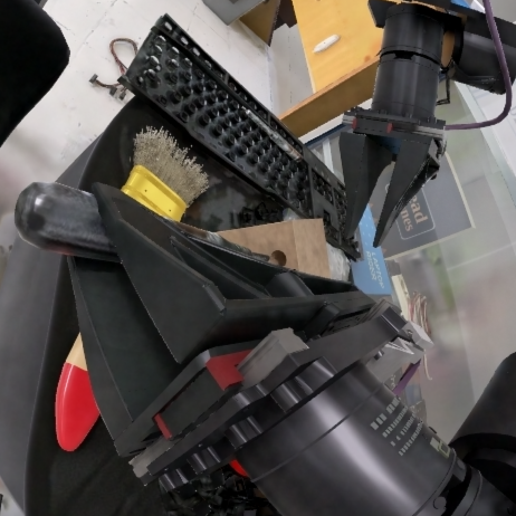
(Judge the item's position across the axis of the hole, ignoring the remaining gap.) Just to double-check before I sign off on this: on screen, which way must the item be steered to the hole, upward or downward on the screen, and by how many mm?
Downward, 2.4 mm
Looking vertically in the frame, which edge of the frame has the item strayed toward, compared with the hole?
The top edge
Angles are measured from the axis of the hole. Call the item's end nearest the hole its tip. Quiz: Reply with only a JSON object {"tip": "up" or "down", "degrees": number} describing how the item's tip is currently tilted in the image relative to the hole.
{"tip": "down", "degrees": 10}
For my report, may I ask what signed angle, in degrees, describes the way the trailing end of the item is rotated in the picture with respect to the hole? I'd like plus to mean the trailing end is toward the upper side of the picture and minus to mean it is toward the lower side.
+10°
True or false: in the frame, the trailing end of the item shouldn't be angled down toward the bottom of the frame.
False
